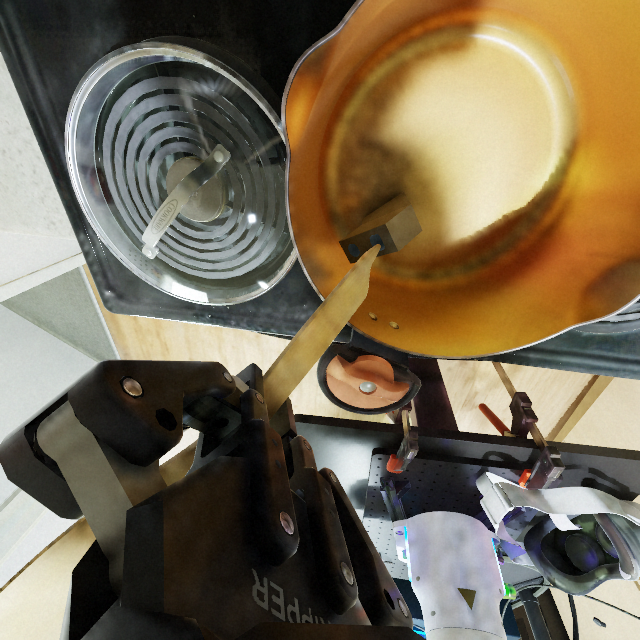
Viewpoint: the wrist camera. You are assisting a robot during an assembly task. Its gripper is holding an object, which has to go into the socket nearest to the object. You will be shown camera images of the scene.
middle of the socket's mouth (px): [377, 242]
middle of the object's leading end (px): [378, 245]
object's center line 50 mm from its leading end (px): [345, 284]
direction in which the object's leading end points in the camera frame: [0.55, -0.67, 0.50]
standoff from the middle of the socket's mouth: 5 mm
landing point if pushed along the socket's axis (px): [382, 242]
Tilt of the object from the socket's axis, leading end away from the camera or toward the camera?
away
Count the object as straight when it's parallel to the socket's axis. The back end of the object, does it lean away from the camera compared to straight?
No
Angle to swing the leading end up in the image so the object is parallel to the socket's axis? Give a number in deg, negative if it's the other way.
-8
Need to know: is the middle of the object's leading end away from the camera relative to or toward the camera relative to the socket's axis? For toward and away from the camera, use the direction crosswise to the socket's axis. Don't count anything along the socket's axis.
toward
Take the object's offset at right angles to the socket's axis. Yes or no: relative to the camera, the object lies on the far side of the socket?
No
